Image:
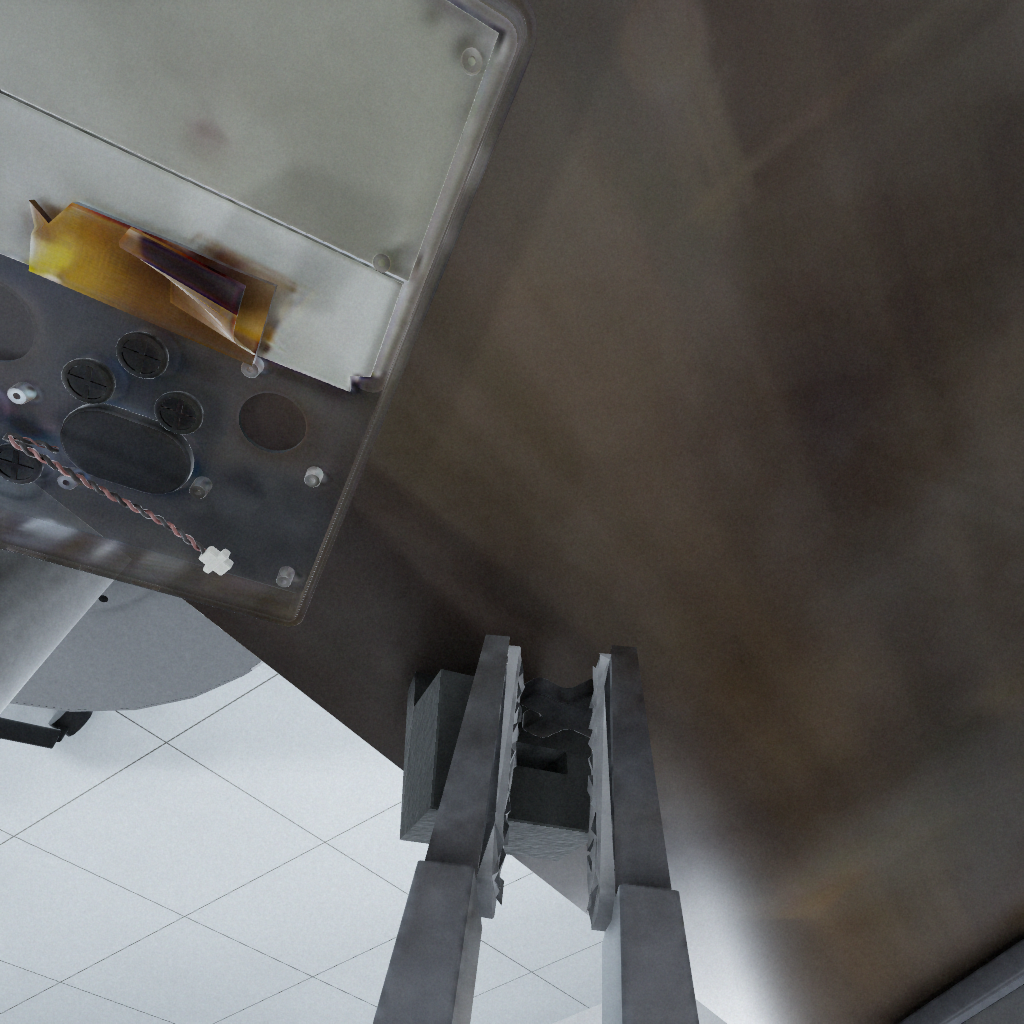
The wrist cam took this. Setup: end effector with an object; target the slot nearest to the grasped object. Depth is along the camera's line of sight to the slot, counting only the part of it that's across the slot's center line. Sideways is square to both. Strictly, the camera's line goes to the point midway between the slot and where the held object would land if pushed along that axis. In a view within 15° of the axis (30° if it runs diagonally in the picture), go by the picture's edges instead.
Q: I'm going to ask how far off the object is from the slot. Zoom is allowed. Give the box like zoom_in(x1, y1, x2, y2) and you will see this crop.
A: zoom_in(420, 630, 630, 840)
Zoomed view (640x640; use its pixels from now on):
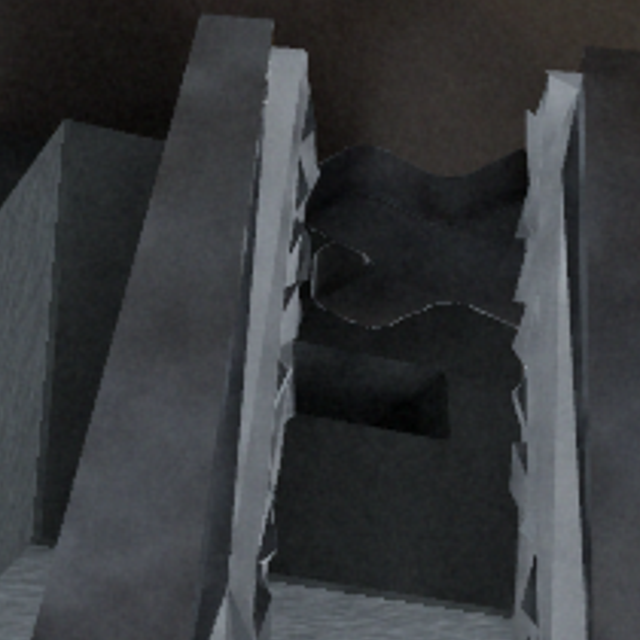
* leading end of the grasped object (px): (338, 293)
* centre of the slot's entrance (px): (304, 377)
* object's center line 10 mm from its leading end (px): (441, 245)
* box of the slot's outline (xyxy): [151, 312, 451, 441]
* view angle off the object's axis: 48°
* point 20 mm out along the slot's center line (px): (438, 253)
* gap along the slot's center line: 9 mm
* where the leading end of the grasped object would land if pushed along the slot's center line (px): (281, 349)
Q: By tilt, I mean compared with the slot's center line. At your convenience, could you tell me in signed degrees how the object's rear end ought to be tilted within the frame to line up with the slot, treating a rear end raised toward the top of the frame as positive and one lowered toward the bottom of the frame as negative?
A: +13°
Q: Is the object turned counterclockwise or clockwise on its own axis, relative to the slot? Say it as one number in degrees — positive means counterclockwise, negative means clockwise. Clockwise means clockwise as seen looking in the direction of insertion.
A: -3
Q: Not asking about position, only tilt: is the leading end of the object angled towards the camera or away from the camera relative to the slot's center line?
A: towards
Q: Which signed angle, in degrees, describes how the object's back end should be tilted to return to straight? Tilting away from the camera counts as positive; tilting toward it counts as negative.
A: -9°
